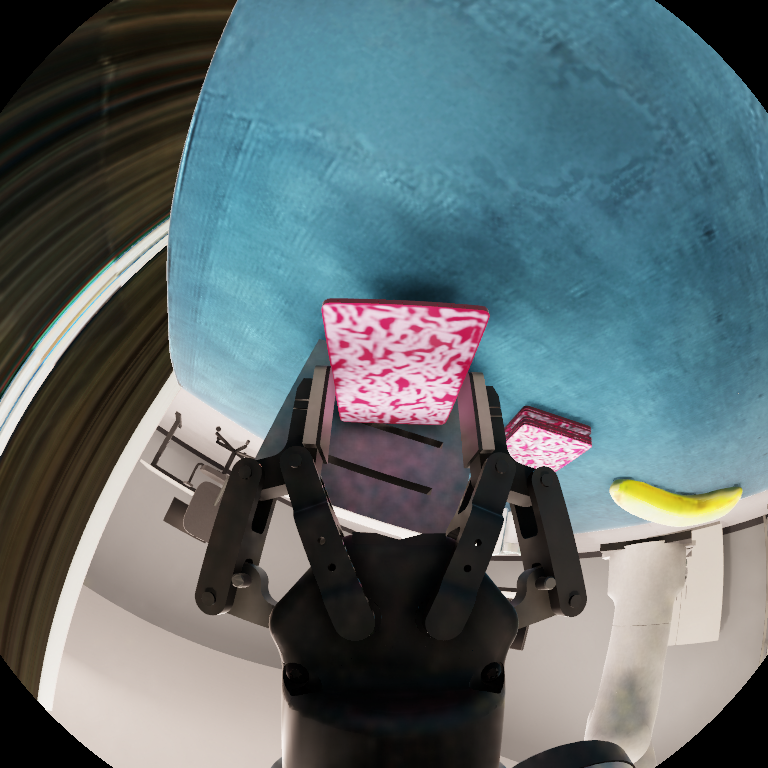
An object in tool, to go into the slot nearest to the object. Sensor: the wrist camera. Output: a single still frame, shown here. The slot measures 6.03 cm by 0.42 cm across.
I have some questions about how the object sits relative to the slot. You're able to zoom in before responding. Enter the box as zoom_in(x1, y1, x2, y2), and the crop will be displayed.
zoom_in(290, 250, 520, 480)
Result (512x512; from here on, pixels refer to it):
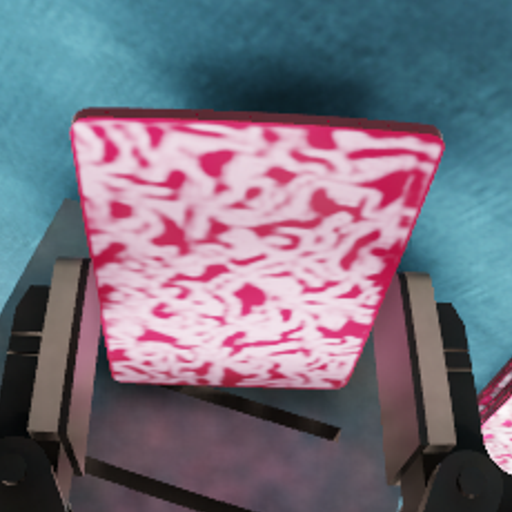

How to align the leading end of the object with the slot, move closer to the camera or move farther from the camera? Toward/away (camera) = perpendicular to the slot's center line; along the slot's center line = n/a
Closer

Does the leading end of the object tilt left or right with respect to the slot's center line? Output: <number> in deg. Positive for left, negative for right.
-4

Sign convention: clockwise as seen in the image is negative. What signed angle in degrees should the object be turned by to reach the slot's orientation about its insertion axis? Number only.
-16

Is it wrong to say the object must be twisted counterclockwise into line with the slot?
Yes

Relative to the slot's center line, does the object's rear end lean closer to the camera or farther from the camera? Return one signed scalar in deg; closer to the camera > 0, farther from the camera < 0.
2

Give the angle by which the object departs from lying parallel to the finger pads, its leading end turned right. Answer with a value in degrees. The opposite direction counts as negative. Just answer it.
0

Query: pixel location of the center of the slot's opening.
[227, 400]

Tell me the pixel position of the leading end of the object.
[229, 382]

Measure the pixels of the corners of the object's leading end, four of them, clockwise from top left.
[116, 374], [341, 381], [342, 389], [115, 382]

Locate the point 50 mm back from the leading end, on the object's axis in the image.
[244, 266]

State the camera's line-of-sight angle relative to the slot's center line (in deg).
27°

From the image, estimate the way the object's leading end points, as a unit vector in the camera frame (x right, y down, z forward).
[-0.03, 0.54, 0.84]

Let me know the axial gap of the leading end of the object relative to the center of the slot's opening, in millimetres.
5 mm

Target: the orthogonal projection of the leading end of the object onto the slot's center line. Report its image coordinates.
[229, 392]

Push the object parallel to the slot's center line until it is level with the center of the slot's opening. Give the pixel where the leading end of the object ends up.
[227, 390]

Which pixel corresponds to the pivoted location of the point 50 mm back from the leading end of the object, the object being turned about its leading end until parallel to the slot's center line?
[264, 263]
